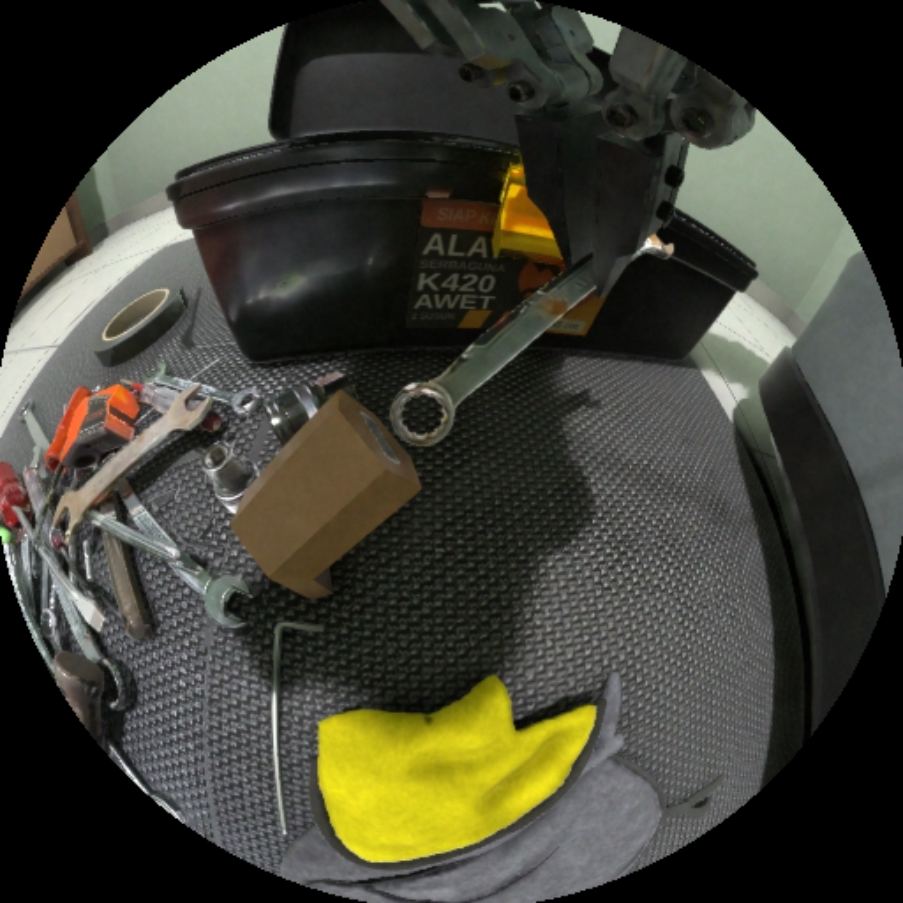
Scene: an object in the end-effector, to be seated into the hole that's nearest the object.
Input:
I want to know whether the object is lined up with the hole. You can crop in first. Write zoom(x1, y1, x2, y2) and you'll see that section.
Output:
zoom(270, 290, 560, 580)
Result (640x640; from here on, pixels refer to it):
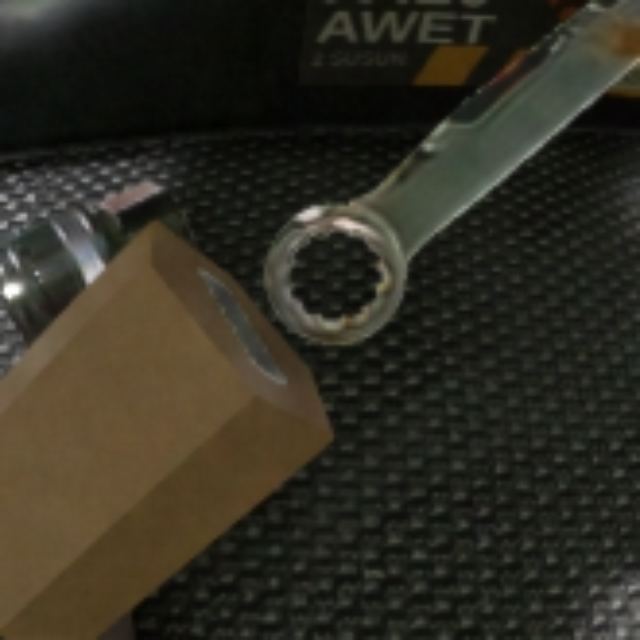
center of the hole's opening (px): (241, 325)
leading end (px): (282, 320)
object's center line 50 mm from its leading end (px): (590, 64)
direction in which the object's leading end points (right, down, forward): [-0.75, 0.66, -0.06]
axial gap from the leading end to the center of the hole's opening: 4.1 mm
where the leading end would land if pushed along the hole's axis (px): (255, 344)
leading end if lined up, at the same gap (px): (267, 301)
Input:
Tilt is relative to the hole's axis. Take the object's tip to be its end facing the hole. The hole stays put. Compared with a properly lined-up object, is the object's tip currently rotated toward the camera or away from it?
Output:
The tip is rotated 8° toward the camera.
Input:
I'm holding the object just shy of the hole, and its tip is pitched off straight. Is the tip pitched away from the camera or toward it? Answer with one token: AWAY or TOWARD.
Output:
TOWARD
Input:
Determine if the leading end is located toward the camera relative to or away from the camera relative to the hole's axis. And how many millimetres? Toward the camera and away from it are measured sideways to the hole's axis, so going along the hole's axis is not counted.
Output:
toward, 1.2 mm
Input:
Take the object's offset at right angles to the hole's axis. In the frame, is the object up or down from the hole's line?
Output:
It's down from the line in the frame.
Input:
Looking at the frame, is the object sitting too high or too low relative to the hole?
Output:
Too low
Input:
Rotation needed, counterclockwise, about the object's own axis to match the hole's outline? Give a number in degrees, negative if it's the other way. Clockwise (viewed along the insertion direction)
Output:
-29
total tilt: 8°
